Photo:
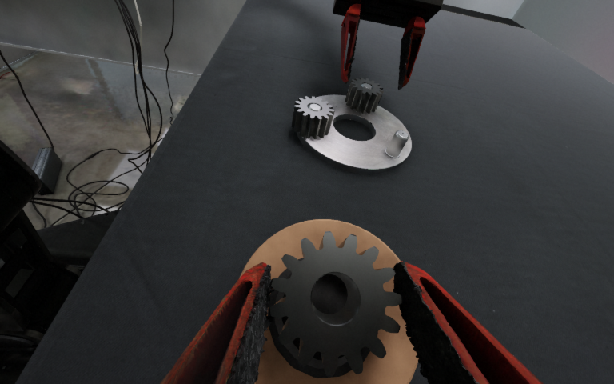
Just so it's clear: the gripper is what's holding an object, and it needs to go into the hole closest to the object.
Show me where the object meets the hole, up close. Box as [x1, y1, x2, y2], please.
[230, 174, 440, 384]
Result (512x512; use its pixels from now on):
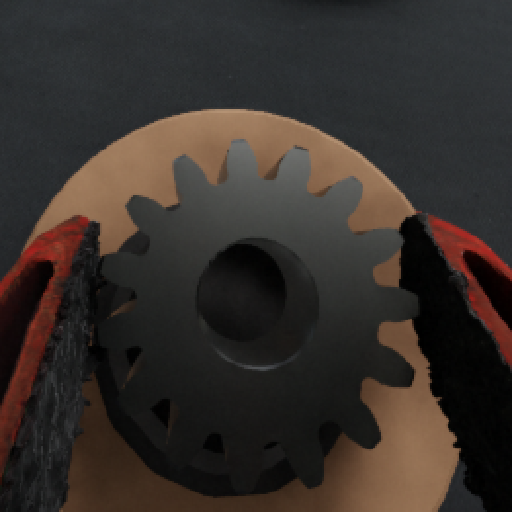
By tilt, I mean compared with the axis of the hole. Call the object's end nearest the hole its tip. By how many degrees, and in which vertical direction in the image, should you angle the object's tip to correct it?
4° down
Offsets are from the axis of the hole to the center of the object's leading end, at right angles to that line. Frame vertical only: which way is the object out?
Toward the top
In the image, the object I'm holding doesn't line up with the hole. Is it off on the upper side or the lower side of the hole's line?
upper
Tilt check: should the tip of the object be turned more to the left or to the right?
right
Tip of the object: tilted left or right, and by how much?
Left by 7°
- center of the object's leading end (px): (240, 291)
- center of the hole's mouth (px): (224, 332)
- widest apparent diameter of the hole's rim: 263 px
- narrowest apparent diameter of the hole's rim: 236 px
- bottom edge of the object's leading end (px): (244, 437)
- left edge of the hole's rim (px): (107, 332)
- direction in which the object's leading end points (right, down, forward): [0.00, 0.32, 0.95]
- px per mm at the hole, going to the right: 5.5
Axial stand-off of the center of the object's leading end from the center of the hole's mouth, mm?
Unclear when looking along the axis: about 1 to 14 mm. A side view would settle it.
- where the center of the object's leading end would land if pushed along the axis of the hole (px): (243, 292)
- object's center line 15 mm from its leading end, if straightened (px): (236, 289)
